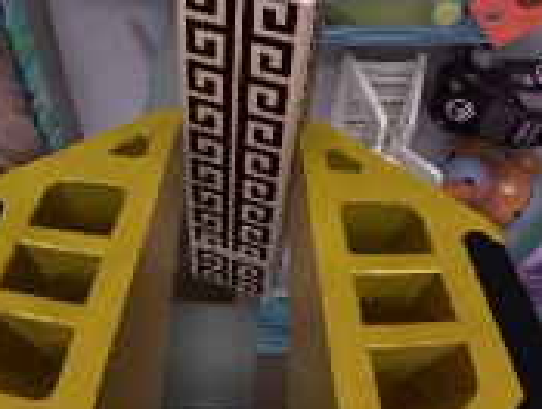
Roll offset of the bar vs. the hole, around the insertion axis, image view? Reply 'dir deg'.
cw 15

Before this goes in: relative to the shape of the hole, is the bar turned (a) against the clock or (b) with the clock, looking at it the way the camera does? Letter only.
b

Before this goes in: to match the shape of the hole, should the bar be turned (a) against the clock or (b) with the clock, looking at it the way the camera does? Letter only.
a

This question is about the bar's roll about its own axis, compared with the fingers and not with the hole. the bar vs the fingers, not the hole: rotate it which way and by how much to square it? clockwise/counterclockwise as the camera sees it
counterclockwise, 16°

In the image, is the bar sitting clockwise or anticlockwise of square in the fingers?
clockwise

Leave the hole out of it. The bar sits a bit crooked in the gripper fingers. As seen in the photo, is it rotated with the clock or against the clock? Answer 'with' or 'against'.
with

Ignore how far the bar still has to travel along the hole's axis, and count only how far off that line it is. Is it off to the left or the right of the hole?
right

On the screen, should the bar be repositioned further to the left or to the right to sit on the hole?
It should be repositioned further to the left.

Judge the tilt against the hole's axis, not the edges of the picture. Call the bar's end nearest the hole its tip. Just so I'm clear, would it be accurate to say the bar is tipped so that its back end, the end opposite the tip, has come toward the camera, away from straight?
No
